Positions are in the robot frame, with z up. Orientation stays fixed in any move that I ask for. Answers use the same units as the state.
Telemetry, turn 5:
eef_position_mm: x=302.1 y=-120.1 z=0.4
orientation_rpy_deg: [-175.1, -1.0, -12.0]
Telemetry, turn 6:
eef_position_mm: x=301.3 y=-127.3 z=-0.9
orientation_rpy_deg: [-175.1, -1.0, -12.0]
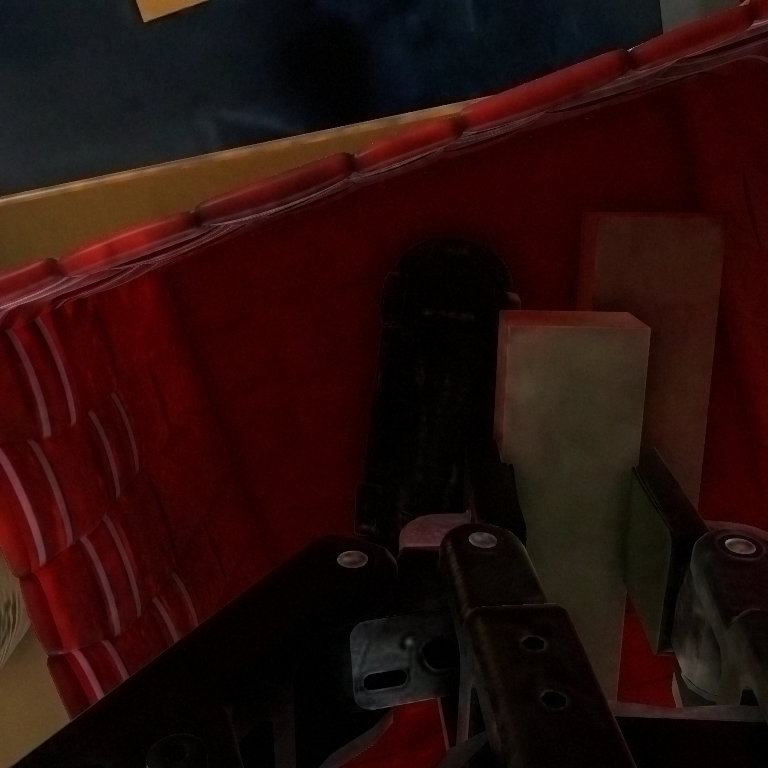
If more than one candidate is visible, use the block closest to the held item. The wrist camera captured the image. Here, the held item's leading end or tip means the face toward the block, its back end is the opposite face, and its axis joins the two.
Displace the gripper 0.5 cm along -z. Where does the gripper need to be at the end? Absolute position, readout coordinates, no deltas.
x=301.3 y=-127.3 z=-5.9
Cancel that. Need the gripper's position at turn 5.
x=302.1 y=-120.1 z=0.4
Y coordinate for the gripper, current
-127.3 mm
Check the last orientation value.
[-175.1, -1.0, -12.0]
